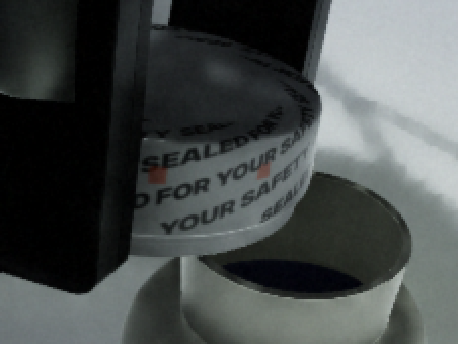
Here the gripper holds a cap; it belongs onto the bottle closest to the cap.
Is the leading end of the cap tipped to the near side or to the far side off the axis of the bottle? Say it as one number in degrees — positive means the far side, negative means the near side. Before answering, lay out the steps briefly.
If it were straight, the cap would be seen about 55° from end-on
It's seen about 61° from end-on
Its tail end leans 61 - 55 = 6° to the far side, so its leading end points to the near side
So: -6

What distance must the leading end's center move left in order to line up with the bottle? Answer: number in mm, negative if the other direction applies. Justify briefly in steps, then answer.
Leading end at [153, 187], bottle at [303, 227]
Gap along the axis ≈ 3.7 mm
Pushed straight on, it lands at [152, 208]
Its miss has a component of 152.3 px left
Scale that way ≈ 7.51 px/mm
Offset = 152.3 / 7.51 = 20.3 mm
So: -20.3

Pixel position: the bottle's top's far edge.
[305, 167]

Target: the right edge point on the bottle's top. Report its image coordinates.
[413, 238]
